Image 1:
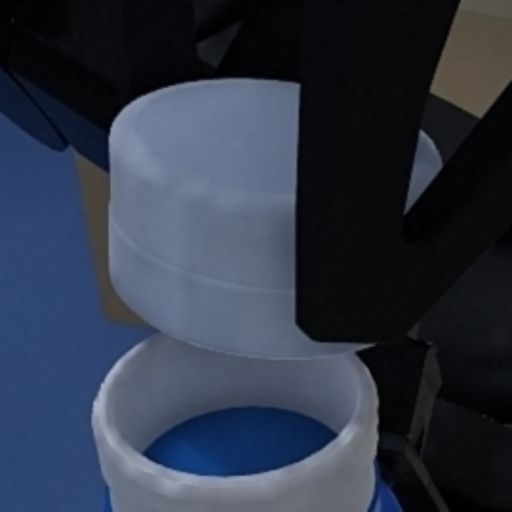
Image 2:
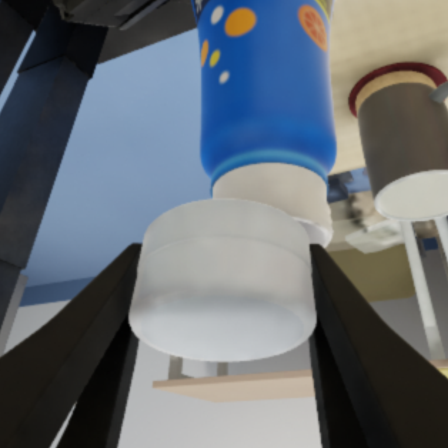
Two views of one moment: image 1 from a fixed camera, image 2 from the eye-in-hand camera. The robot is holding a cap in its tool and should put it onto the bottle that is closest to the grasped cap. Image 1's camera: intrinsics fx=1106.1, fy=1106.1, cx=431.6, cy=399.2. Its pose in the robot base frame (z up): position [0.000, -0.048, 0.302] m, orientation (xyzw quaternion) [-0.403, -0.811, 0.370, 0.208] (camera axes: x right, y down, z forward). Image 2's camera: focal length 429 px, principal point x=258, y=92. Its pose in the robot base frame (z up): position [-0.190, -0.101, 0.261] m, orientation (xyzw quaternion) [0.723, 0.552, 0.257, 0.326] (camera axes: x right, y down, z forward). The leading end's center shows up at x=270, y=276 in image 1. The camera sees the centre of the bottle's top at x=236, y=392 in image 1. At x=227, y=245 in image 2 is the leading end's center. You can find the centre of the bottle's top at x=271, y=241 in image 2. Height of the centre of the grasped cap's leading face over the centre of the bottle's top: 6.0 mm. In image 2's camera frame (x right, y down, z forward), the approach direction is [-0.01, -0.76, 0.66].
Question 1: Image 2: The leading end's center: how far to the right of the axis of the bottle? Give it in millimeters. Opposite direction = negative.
-11.6
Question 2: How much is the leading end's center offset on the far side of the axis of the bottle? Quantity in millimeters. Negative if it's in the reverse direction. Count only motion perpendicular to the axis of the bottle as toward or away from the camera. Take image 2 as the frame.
-12.5
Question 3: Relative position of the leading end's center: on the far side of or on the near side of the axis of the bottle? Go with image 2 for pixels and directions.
Near side
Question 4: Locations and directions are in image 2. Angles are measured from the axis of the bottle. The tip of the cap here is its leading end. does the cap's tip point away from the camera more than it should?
yes
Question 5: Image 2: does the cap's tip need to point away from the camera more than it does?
no
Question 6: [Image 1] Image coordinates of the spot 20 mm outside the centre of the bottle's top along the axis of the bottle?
x=223, y=255
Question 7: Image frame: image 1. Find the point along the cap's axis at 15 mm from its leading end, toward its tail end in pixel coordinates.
x=278, y=171
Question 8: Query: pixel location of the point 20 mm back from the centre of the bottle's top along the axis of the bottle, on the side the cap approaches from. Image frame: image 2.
x=273, y=319
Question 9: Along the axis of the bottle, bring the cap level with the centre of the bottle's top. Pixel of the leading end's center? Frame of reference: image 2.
x=228, y=222
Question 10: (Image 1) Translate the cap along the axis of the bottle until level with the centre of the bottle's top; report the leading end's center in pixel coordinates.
x=272, y=314
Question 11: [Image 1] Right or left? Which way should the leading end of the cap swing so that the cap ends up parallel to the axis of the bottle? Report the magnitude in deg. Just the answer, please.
7 degrees right
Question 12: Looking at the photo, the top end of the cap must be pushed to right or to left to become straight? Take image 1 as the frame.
left
